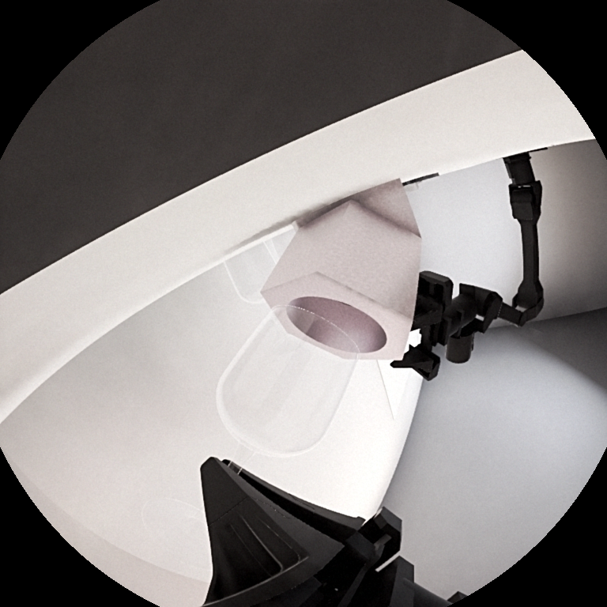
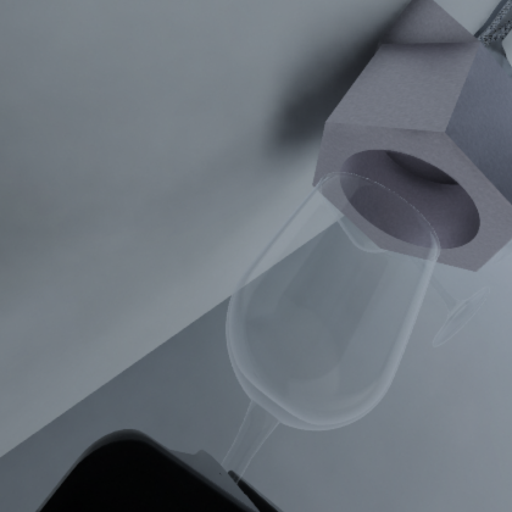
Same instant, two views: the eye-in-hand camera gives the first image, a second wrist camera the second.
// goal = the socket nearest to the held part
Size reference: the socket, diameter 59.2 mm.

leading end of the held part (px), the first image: [314, 336]
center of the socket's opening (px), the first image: [334, 329]
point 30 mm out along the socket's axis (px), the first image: [315, 378]
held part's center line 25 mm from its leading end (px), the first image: [290, 376]
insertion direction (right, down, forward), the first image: [0.38, -0.80, 0.46]
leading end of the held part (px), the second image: [376, 218]
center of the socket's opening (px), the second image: [405, 202]
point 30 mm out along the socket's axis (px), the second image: [376, 272]
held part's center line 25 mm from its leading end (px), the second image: [342, 276]
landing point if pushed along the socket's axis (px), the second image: [385, 200]
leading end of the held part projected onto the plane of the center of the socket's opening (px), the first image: [319, 322]
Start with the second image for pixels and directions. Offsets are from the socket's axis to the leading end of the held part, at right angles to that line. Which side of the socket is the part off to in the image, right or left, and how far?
Left, 7.9 mm
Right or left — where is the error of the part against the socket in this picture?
Left
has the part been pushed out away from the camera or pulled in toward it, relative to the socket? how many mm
pushed out away from the camera, 4.8 mm
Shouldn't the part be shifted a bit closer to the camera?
Yes
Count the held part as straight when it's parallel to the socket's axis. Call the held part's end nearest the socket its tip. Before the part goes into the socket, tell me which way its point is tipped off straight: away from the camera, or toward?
Toward
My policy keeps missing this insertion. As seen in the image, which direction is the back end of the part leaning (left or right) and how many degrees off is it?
Left, 5 degrees
